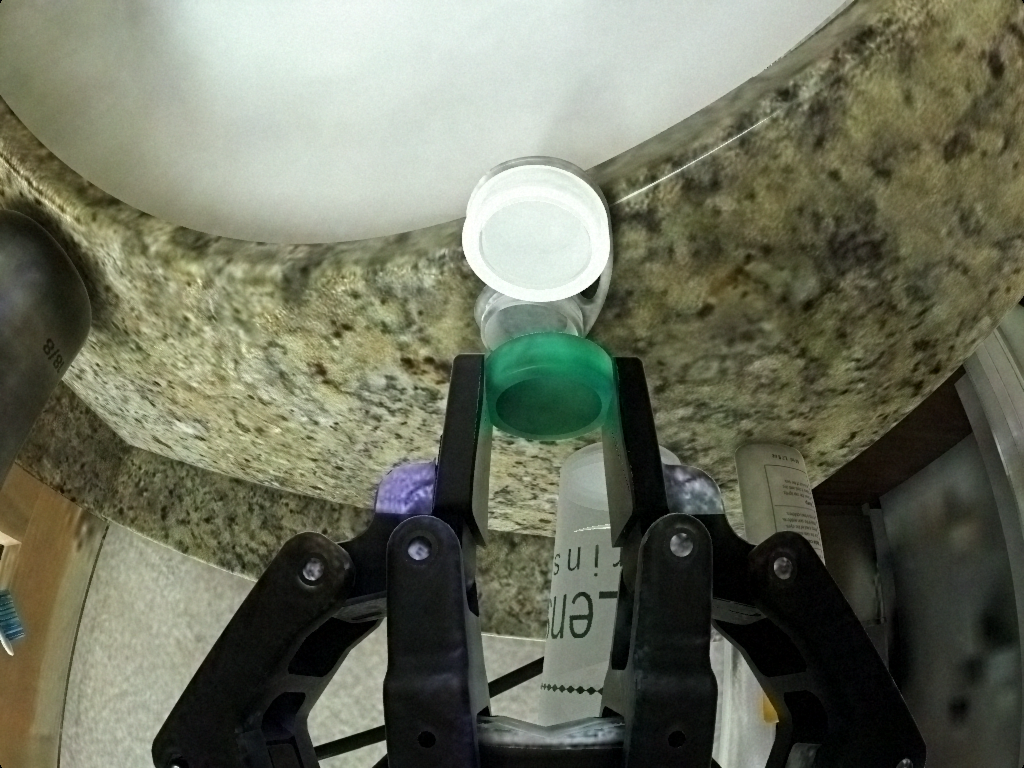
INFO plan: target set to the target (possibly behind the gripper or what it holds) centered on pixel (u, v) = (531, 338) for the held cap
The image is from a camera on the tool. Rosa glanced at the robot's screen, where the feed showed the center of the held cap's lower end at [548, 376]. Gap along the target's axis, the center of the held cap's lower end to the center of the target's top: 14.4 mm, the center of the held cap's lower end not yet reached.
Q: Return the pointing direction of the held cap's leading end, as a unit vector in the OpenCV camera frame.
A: [0.03, -0.80, 0.59]
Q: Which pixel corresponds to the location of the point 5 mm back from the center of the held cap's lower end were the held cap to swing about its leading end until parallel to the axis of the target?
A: [546, 393]
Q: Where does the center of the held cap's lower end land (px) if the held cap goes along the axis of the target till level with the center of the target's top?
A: [551, 330]
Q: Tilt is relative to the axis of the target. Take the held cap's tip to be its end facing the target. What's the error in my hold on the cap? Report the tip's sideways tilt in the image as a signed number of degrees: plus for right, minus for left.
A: -5°
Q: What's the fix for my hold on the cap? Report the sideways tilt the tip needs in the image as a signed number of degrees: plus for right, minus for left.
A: 5°
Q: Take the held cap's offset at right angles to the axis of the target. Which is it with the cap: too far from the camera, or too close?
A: Too close to the camera, 4 mm.
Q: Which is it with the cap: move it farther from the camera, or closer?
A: Move it farther from the camera, 4 mm.
